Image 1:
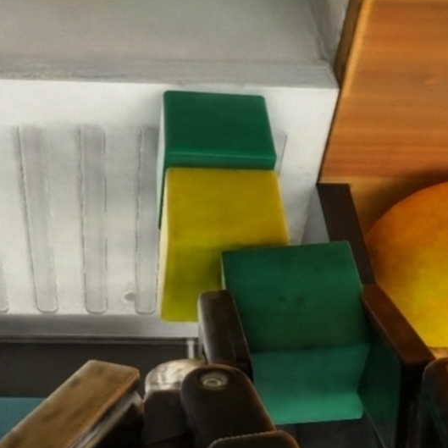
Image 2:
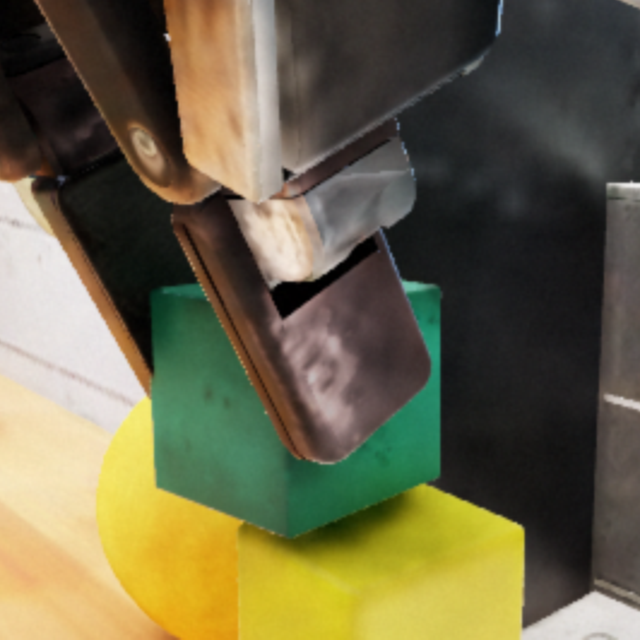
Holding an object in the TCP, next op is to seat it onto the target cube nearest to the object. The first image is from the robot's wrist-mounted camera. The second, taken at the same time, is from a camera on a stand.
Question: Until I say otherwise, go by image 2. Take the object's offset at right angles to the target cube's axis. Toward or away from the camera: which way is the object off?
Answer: Away from the camera

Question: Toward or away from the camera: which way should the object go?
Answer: Toward the camera

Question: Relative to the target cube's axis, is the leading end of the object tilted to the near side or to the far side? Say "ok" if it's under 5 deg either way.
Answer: ok

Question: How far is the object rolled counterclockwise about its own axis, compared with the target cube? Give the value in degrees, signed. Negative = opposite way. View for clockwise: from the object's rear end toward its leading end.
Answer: 8

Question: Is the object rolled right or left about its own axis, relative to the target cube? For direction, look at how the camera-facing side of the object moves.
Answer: Right
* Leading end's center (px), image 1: (282, 286)
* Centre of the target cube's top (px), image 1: (222, 288)
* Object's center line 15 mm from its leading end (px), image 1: (291, 335)
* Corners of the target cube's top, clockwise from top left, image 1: (167, 245), (291, 248), (270, 326), (160, 324)
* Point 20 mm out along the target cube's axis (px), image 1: (228, 354)
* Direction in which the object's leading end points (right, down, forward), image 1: [-0.04, -0.73, 0.68]
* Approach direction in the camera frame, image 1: [-0.02, -0.73, 0.68]
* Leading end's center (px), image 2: (300, 483)
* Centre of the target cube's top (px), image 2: (382, 521)
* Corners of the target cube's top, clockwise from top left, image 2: (234, 518), (399, 468), (529, 523), (359, 591)
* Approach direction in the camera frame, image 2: [-0.03, 0.98, 0.18]
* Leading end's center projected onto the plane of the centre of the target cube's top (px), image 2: (301, 500)
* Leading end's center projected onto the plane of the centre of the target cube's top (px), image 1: (280, 278)
